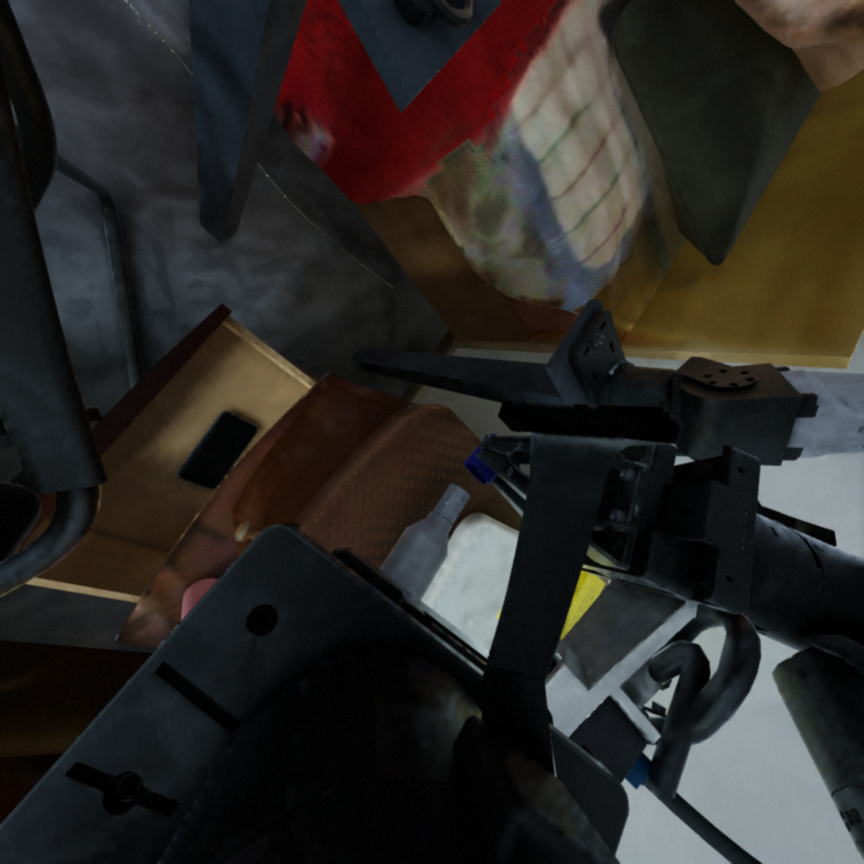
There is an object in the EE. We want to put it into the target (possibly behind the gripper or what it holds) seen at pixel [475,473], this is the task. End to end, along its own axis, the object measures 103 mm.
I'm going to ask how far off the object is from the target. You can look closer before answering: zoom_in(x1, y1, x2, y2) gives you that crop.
zoom_in(360, 440, 490, 570)
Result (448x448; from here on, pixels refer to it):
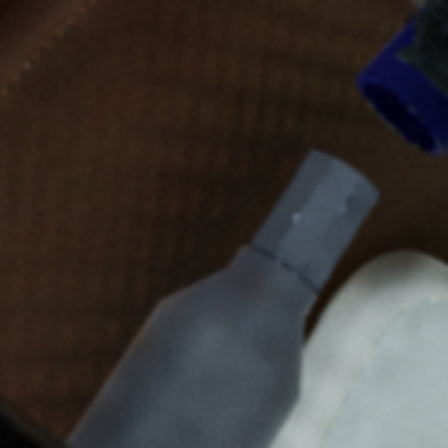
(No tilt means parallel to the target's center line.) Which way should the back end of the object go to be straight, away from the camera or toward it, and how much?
Away from the camera, 3.6 degrees.
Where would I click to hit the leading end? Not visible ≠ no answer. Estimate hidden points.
[344, 174]
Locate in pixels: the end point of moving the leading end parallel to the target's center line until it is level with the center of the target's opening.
[388, 127]
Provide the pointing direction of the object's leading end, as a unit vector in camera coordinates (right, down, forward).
[0.55, -0.76, 0.33]
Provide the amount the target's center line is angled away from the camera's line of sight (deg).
75.5
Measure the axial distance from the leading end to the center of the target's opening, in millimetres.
10.9
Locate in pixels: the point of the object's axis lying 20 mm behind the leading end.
[278, 279]
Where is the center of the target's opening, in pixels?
[398, 115]
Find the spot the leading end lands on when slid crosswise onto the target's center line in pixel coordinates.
[352, 165]
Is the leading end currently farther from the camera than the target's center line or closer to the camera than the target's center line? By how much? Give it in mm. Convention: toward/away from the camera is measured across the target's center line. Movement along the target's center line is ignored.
10.4 mm farther
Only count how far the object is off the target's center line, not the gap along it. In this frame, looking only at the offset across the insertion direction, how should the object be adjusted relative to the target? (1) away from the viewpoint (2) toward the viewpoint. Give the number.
2
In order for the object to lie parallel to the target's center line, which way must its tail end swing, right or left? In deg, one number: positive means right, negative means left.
-10.4
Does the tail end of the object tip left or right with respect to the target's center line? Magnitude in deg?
10.4 degrees right
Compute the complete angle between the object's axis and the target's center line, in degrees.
11.0
